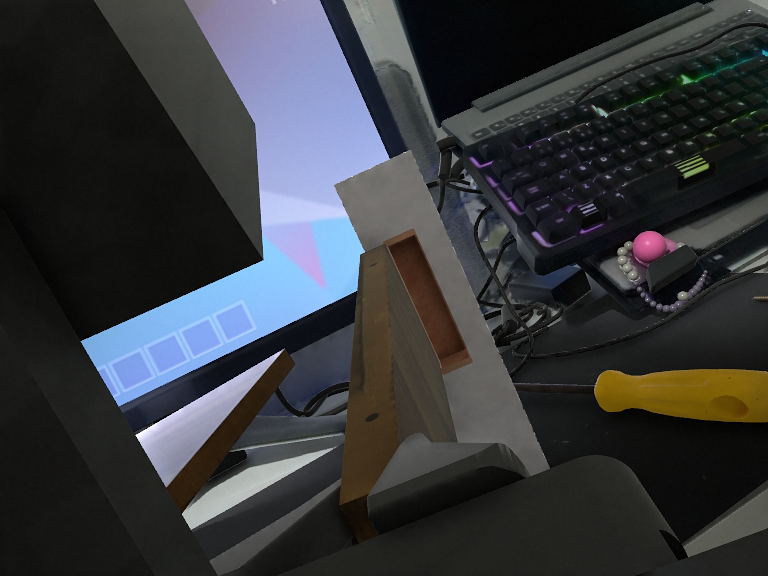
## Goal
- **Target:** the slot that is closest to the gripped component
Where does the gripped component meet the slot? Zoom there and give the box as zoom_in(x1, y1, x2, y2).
zoom_in(240, 110, 570, 440)
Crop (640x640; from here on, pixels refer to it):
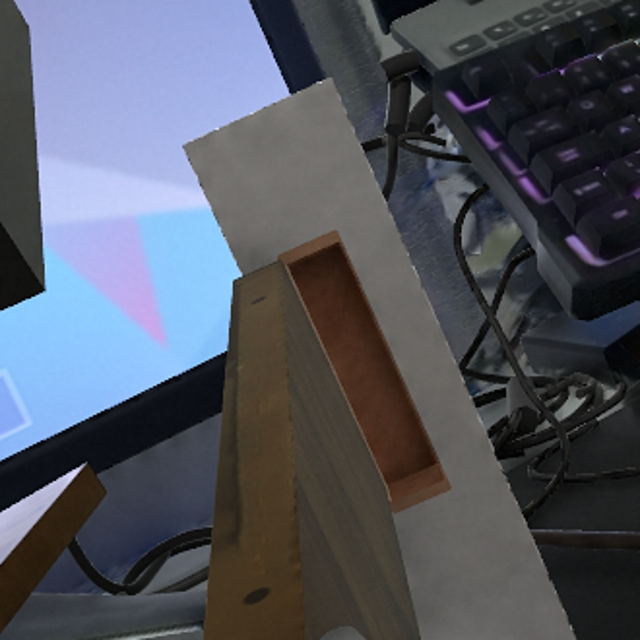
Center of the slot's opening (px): (365, 374)
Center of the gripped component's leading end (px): (311, 387)
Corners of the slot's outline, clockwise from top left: (283, 265), (339, 241), (445, 479), (391, 502)
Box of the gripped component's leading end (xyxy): [232, 258, 386, 509]
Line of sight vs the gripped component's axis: 18°
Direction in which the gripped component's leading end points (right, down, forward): [-0.01, -0.28, 0.96]
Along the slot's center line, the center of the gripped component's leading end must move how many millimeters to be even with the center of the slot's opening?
Hard to tell from nearly end-on: probably 0 to 21 mm. A side view would settle it.
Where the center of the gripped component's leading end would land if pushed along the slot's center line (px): (310, 378)
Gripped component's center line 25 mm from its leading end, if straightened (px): (313, 410)
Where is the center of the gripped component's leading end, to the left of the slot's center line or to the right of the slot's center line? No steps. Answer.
Left
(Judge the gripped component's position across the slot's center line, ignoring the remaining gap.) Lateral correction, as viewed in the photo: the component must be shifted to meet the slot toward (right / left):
Right
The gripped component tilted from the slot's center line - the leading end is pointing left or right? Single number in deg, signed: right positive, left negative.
-1
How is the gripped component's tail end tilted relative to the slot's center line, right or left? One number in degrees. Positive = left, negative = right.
-1
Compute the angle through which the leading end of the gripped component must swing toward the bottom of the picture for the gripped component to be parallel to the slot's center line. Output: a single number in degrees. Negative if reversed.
6
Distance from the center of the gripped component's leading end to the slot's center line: 14 mm
